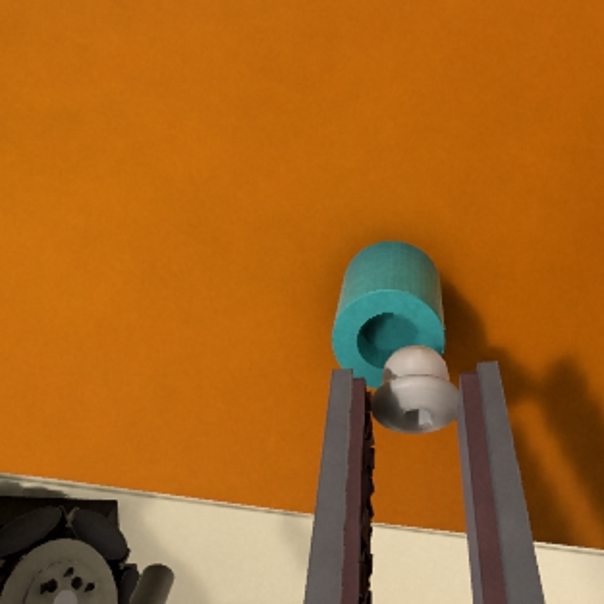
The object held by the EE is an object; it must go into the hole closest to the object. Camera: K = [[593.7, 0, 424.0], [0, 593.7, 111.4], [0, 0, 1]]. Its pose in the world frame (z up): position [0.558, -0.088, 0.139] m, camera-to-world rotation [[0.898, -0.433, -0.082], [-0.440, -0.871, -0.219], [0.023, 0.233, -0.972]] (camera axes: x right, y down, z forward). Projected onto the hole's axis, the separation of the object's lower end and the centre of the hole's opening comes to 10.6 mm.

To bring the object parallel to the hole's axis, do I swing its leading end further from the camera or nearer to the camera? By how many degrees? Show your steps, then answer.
If it were straight, the object would be seen about 36° from end-on
It's seen about 57° from end-on
Its rear end leans 57 - 36 = 21° further from the camera, so its leading end points nearer to the camera
=> 21° further
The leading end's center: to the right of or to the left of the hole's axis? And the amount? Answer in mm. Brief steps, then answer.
Leading end at x=414, y=360, hole at x=388, y=341
Gap along the axis ≈ 10.6 mm
Pushed straight in, it lands at x=414, y=329
Its miss has a component of 25.6 px to the right
Scale that way ≈ 4.57 px/mm
Offset = 25.6 / 4.57 = 5.6 mm
=> 5.6 mm right
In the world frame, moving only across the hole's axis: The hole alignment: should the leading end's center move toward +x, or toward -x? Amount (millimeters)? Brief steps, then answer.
Move to the right ≈ -5.6 mm, along [0.88, -0.47, 0.00]
Move further from the camera ≈ 3.1 mm, along [-0.47, -0.88, 0.00]
x: -5.6 × 0.88 + 3.1 × -0.47 = -6.4 mm
=> 6.4 mm -x
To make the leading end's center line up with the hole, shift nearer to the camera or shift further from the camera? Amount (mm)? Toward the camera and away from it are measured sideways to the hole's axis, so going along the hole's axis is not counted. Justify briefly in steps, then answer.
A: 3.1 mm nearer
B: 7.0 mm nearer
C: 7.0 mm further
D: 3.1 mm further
Leading end at x=414, y=360, hole at x=388, y=341
Gap along the axis ≈ 10.6 mm
Pushed straight in, it lands at x=414, y=329
Its miss has a component of 12.6 px nearer to the camera
Scale that way ≈ 4.04 px/mm
Offset = 12.6 / 4.04 = 3.1 mm
=> D
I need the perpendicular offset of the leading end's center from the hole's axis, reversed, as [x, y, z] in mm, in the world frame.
[-6.4, -0.1, 0.0]
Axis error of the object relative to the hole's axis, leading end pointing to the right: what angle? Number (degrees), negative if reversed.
-2
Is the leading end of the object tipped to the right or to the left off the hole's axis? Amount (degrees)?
2° left
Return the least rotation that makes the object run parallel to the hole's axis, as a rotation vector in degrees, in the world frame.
[-19, 8, 0]
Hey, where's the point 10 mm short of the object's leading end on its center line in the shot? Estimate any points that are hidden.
x=416, y=409
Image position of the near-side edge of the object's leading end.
x=416, y=342
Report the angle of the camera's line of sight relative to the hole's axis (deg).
35
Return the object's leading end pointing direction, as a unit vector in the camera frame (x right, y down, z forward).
[-0.04, -0.57, 0.82]
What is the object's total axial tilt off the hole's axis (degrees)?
21
